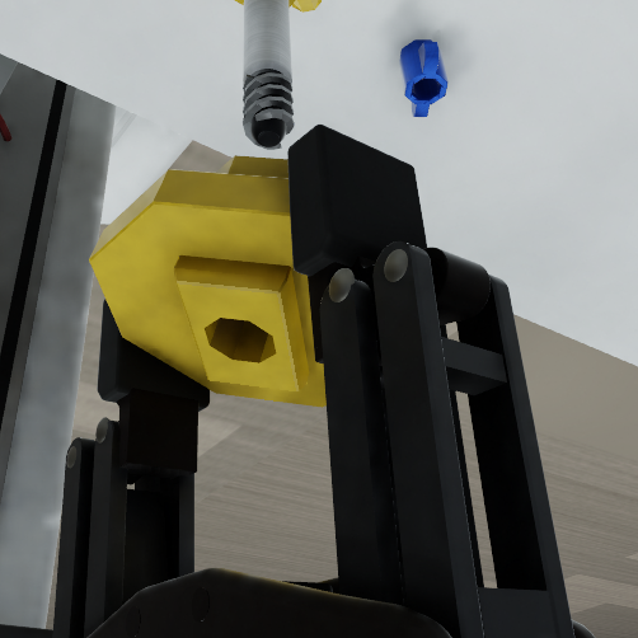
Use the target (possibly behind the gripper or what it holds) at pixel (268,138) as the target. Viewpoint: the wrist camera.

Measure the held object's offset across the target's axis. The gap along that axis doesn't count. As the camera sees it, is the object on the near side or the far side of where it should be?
the near side
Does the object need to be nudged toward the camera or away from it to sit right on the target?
Away from it
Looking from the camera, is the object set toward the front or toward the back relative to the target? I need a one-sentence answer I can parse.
It is set toward the front.
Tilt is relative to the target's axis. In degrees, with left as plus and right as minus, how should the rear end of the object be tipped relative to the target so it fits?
-14.6°
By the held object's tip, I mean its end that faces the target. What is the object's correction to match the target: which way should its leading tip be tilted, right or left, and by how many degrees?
Left, 14.6 degrees
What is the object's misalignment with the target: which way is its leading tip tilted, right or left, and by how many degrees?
Right, 14.6 degrees
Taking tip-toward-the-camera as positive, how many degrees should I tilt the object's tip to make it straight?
3.7 degrees
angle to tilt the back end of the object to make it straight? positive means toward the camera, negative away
-3.7°
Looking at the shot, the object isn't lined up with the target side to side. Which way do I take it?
Left
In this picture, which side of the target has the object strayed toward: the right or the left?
It has strayed toward the right.
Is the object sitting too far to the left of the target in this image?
No
